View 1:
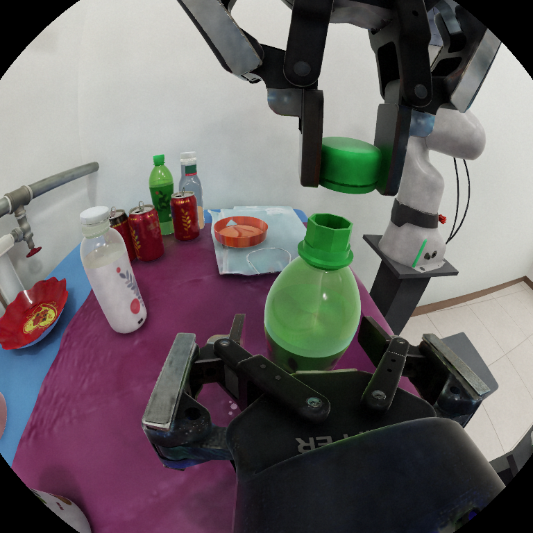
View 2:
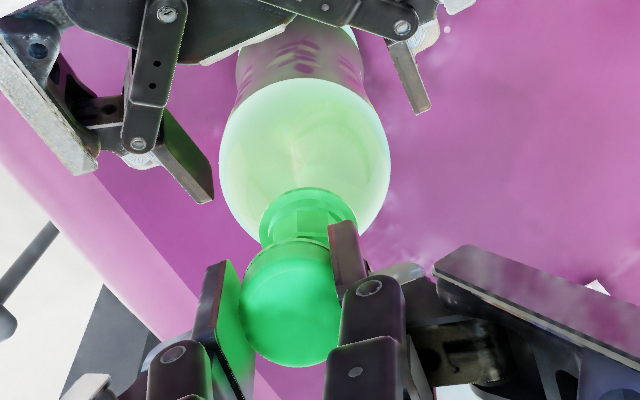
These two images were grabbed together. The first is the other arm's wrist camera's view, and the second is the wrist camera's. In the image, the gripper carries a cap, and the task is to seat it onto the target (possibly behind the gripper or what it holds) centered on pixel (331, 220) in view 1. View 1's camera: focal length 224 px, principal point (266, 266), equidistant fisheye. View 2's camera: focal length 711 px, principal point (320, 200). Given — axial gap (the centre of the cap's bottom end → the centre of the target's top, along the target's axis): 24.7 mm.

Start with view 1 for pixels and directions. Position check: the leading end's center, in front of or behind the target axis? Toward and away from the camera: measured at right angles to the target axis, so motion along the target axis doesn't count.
In front

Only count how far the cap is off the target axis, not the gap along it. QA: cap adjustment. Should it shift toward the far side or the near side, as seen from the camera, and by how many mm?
Far side, 9.1 mm

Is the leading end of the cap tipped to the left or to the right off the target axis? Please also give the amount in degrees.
0.8 deg right

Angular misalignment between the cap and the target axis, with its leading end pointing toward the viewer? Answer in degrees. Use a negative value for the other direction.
-14.3

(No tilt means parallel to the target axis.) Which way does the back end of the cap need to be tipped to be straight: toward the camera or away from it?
The back end needs to be tipped away from the camera.
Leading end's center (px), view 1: (344, 178)
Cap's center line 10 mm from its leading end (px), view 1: (347, 157)
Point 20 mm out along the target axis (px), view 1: (337, 183)
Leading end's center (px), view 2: (297, 290)
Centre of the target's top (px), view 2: (310, 264)
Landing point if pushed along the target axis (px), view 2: (296, 240)
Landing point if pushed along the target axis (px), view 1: (336, 228)

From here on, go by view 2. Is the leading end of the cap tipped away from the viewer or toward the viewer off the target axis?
Away

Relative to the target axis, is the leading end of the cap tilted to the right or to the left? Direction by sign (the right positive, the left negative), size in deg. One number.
0.3
